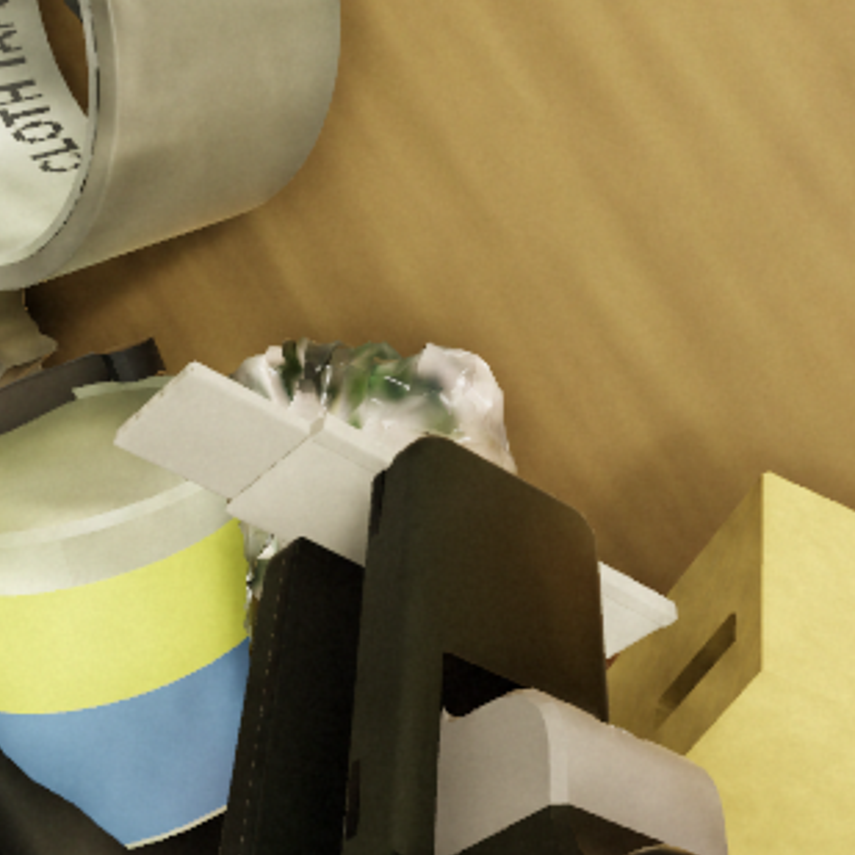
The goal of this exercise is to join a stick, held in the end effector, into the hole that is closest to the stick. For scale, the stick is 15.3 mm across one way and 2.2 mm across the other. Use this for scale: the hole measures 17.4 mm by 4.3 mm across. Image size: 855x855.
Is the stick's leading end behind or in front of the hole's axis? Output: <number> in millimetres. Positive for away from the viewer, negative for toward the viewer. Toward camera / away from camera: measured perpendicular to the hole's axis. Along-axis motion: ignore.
1.6
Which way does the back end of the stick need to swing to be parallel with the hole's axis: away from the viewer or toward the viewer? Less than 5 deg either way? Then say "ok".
away
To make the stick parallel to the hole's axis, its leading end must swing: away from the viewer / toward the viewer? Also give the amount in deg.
22.9 deg toward
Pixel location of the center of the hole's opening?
[693, 673]
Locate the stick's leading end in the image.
[623, 642]
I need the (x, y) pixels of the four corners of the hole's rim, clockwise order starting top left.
[736, 607], [735, 640], [652, 736], [655, 702]
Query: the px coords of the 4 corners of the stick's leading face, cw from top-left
[570, 663], [676, 600], [679, 620], [571, 682]
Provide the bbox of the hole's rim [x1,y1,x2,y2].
[652, 607, 736, 736]
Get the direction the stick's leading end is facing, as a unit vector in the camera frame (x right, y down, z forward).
[0.73, 0.51, 0.46]
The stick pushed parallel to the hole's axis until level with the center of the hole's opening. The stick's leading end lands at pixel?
[688, 671]
